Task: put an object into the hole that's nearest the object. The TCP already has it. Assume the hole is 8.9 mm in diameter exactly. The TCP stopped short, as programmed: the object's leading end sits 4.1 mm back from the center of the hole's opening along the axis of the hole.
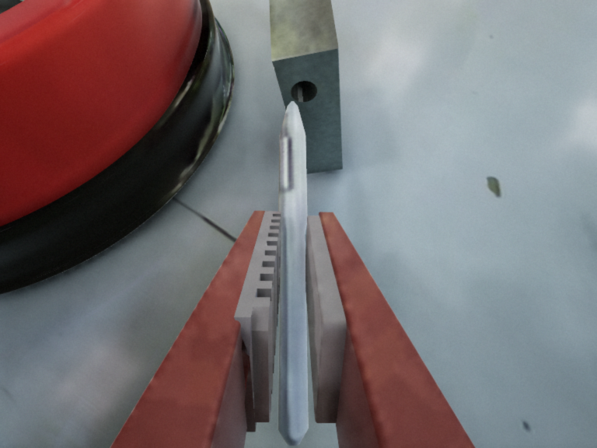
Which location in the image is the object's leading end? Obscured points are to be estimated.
(292, 102)

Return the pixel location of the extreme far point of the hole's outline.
(304, 102)

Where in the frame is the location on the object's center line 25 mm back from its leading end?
(292, 166)

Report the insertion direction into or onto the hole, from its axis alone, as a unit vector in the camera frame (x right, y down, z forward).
[-0.06, -0.93, 0.37]

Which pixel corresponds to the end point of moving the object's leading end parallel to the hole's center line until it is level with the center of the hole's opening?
(291, 92)

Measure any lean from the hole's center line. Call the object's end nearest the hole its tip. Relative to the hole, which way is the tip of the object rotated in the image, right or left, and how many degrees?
Right, 3.1 degrees

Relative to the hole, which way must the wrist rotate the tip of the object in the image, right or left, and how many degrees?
Left, 3.1 degrees

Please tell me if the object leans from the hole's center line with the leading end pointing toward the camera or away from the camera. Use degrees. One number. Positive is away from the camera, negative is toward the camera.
-0.3
